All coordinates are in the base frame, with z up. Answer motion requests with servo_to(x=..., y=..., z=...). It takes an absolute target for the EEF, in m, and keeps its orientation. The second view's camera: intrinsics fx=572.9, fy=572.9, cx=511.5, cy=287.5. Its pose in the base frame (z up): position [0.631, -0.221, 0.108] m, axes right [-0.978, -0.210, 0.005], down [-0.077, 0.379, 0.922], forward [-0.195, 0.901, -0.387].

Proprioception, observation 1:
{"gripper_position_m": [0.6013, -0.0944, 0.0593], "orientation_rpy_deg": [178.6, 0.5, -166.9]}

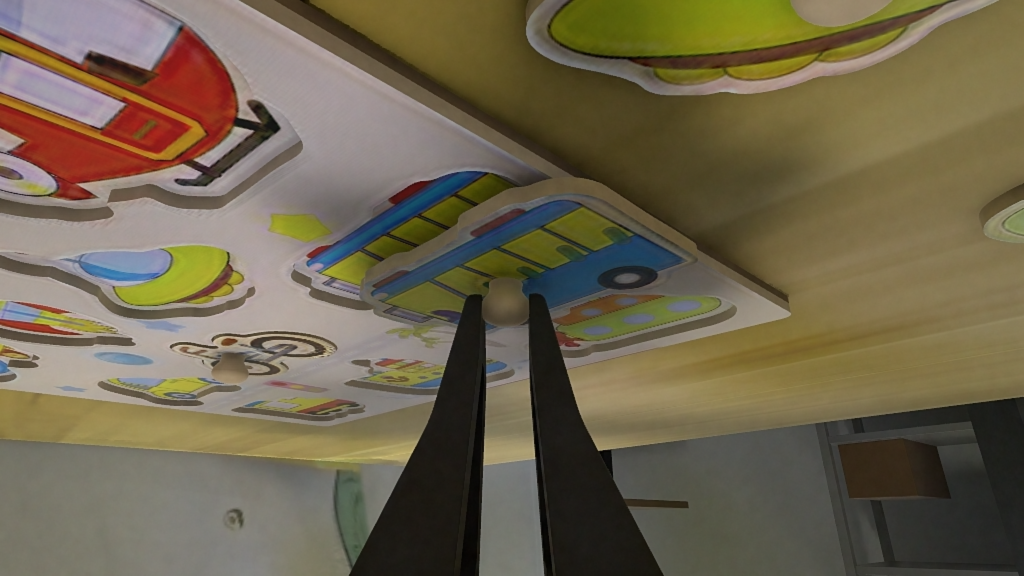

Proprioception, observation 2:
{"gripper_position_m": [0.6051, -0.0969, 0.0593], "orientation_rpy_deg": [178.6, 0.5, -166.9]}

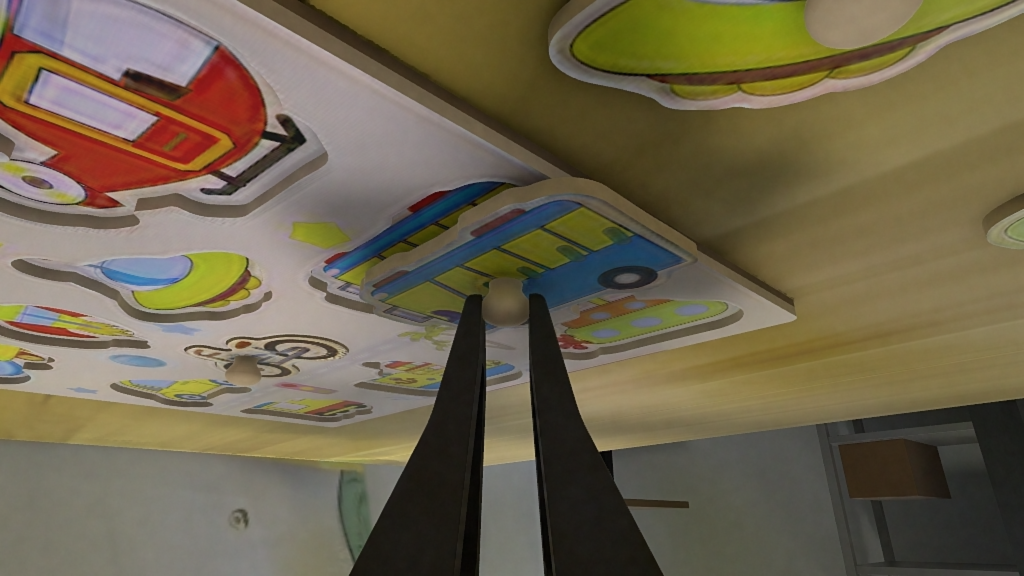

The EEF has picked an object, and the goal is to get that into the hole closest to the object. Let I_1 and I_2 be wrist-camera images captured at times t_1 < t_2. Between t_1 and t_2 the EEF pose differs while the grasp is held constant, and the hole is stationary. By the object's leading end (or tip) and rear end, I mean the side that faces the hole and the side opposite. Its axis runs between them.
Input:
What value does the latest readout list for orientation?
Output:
[178.6, 0.5, -166.9]
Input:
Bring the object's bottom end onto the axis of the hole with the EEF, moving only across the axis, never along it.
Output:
servo_to(x=0.6180, y=-0.0889, z=0.0593)
